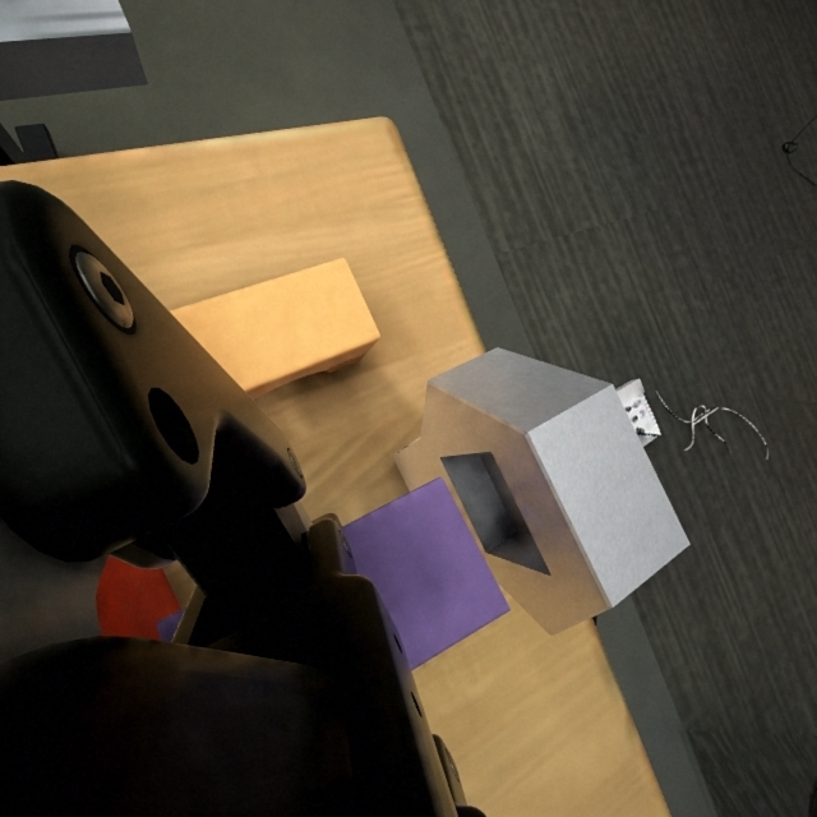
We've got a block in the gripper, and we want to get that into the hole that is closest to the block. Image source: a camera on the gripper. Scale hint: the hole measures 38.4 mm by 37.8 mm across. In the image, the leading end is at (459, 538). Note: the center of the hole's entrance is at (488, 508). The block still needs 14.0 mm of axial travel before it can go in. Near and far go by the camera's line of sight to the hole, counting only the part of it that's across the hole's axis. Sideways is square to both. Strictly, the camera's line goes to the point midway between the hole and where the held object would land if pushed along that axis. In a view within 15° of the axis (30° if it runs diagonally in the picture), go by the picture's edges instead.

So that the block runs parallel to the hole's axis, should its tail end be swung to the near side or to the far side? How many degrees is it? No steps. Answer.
7° to the near side
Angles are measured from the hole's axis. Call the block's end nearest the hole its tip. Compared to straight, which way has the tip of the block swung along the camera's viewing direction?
Toward the camera
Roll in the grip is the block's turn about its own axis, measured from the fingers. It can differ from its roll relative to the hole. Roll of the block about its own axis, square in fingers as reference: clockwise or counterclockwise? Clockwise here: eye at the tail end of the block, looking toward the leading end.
counterclockwise
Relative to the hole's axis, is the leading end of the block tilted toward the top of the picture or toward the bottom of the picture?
down
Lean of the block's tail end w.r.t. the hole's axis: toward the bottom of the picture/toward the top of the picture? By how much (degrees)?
3° up
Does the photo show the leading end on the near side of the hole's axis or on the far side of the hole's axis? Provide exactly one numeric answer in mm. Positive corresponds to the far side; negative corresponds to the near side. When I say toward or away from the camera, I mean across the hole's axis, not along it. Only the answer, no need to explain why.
-2.9
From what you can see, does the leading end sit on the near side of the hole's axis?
yes
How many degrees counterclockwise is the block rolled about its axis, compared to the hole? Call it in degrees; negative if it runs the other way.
11
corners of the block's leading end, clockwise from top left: (422, 487), (441, 475), (511, 610), (473, 588)
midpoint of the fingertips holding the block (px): (336, 594)
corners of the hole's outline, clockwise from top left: (439, 457), (491, 451), (551, 576), (485, 552)
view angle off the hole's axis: 68°
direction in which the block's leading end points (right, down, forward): [0.89, -0.42, 0.21]
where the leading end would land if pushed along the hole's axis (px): (496, 515)
